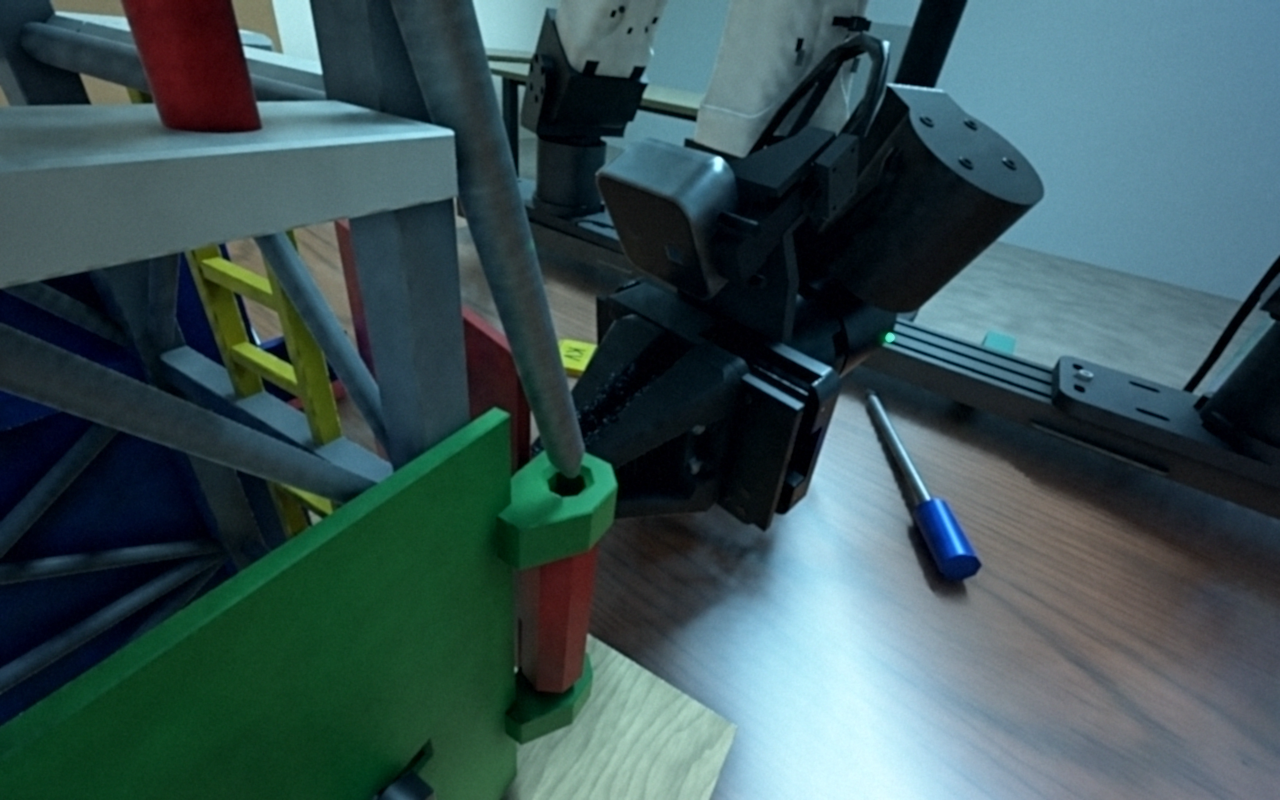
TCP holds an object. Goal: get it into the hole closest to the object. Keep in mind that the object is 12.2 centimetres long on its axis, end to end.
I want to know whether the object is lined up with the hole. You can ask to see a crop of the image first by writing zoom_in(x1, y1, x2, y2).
zoom_in(460, 260, 710, 510)
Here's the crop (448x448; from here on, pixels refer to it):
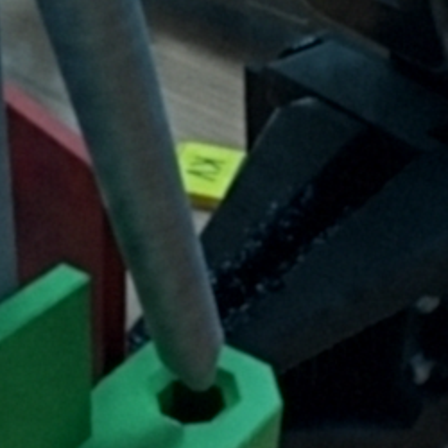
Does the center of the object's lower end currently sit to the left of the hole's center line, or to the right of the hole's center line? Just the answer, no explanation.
right
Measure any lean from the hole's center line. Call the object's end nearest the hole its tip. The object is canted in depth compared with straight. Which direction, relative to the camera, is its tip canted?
Away from the camera
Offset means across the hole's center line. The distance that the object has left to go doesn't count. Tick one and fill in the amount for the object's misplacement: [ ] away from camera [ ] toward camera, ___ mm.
Toward camera, 3.0 mm
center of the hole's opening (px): (191, 391)
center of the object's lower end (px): (200, 382)
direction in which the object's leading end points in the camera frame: [0.07, 0.66, 0.75]
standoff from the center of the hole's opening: 3.9 mm
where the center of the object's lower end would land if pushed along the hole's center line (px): (198, 413)
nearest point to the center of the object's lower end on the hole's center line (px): (193, 360)
